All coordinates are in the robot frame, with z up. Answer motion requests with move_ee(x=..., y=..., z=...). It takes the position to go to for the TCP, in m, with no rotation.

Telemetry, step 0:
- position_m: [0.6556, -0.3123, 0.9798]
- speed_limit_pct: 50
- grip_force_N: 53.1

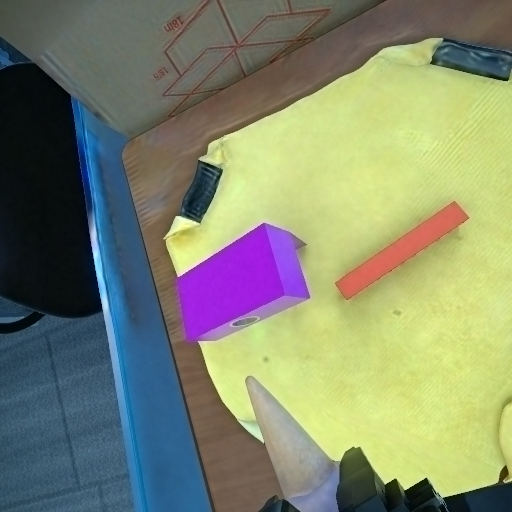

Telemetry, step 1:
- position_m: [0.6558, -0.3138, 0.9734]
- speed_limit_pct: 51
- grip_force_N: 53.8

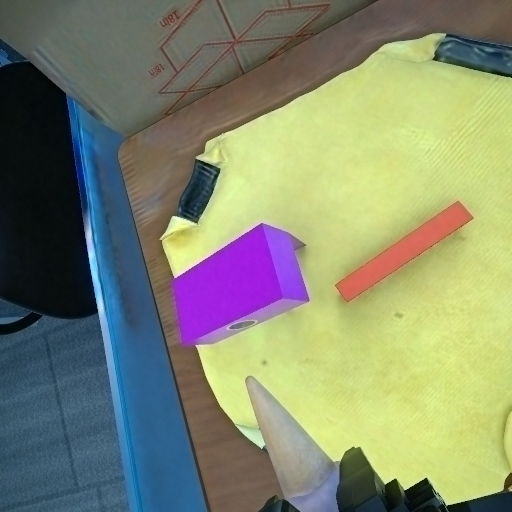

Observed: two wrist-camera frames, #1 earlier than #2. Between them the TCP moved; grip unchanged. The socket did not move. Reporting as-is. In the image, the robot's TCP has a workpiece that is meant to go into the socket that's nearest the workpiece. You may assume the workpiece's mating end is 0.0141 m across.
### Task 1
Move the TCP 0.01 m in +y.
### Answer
move_ee(x=0.6558, y=-0.3038, z=0.9734)
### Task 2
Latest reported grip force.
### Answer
53.8 N
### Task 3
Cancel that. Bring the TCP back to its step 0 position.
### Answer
move_ee(x=0.6556, y=-0.3123, z=0.9798)
